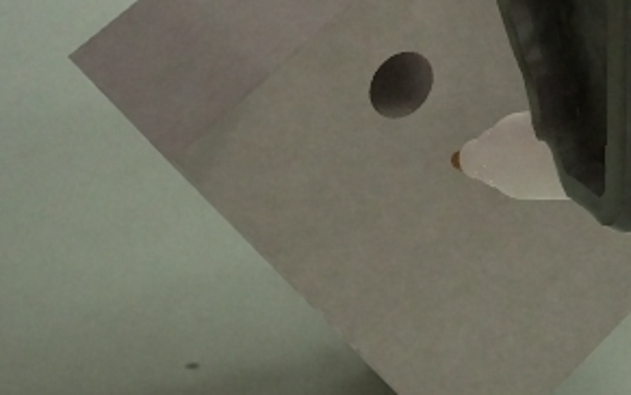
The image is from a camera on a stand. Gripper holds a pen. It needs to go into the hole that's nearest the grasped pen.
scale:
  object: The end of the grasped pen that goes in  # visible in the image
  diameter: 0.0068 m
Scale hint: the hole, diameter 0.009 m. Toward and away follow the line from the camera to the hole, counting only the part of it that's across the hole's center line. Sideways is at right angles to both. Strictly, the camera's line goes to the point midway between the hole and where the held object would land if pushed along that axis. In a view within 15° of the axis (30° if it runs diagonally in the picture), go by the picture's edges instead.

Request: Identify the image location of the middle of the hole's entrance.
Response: [401, 85]
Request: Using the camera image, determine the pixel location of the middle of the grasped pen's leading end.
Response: [458, 160]
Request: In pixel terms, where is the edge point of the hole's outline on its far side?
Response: [424, 102]
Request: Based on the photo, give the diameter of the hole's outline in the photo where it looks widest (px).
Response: 73
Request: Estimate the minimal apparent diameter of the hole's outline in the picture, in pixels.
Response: 57
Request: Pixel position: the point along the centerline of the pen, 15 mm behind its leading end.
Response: [513, 156]
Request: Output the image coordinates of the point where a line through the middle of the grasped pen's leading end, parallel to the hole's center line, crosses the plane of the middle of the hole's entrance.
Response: [384, 104]
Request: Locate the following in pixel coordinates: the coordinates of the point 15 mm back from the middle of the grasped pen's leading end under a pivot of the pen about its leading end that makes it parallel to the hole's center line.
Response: [534, 217]
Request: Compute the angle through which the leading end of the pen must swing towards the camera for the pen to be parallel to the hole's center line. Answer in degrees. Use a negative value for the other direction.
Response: 25
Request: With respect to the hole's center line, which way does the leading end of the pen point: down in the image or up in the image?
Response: Down
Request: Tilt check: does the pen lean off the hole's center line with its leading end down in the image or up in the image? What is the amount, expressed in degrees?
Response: 15 degrees down
